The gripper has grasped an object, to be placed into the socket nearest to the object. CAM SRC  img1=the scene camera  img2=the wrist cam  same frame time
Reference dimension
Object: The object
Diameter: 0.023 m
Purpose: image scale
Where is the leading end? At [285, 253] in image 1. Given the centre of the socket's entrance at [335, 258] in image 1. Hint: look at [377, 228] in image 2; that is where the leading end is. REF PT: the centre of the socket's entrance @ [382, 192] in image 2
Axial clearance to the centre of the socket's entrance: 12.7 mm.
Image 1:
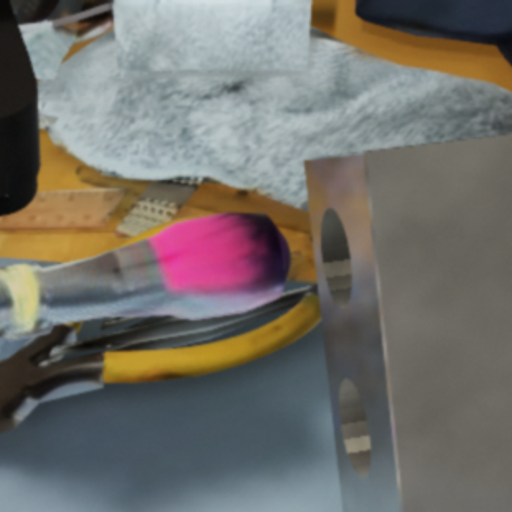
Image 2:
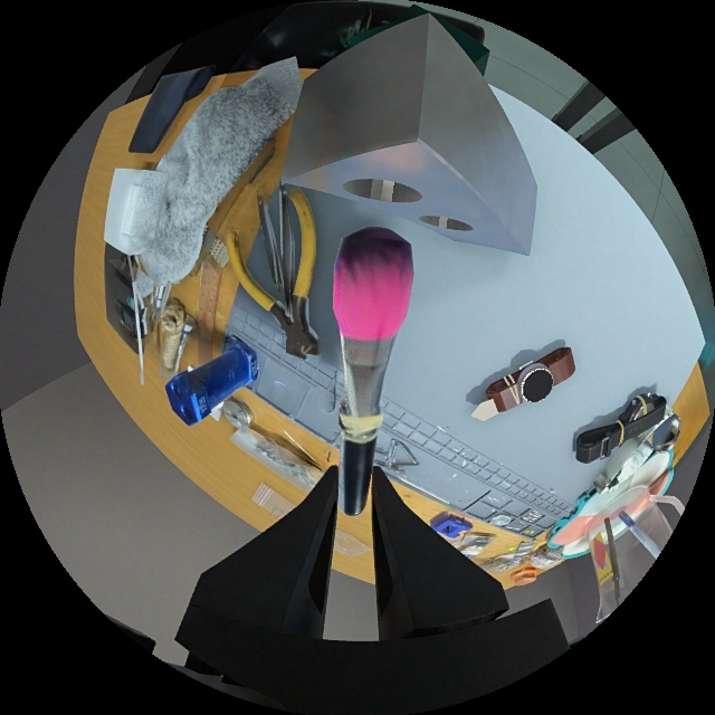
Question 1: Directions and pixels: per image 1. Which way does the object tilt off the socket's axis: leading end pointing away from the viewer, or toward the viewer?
away
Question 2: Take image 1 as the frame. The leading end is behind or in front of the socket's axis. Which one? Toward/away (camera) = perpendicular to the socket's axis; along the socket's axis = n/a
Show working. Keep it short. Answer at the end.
Image 1: leading end at [285, 253], socket at [335, 258]
Image 2: leading end at [377, 228], socket at [382, 192]
Let g be the gap along the axis, d the offset away from image 1's camera, and s the offset downward in image 1
s ≈ -3.0 mm
In image 1 it looks 11.2 mm out along the axis: 0.96 g + 0.27 d = 11.2
In image 2 it looks 0.1 mm across the axis (right is positive): -0.65 d + 0.76 s = 0.1
Solving: g = 12.7 mm, d = -3.7 mm
Answer: in front
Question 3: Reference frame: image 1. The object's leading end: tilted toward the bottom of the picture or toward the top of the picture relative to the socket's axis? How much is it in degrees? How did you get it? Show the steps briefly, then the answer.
Leading end at [285, 253]
50 mm back along its center line: [69, 292]
If it were straight, that would be at [67, 283]
The difference has a component of 9.5 px toward the bottom of the picture
At about 4.56 px/mm, that's 9.5 / 4.56 = 2.1 mm
Its back end leans asin(2.1 / 50) = 2° that way, so its leading end points toward the top of the picture
Answer: up, 2 degrees
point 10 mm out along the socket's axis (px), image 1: [295, 264]
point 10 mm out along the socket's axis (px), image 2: [378, 222]
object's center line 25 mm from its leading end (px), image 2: [370, 312]
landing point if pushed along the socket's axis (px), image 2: [383, 187]
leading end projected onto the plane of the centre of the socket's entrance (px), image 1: [338, 245]
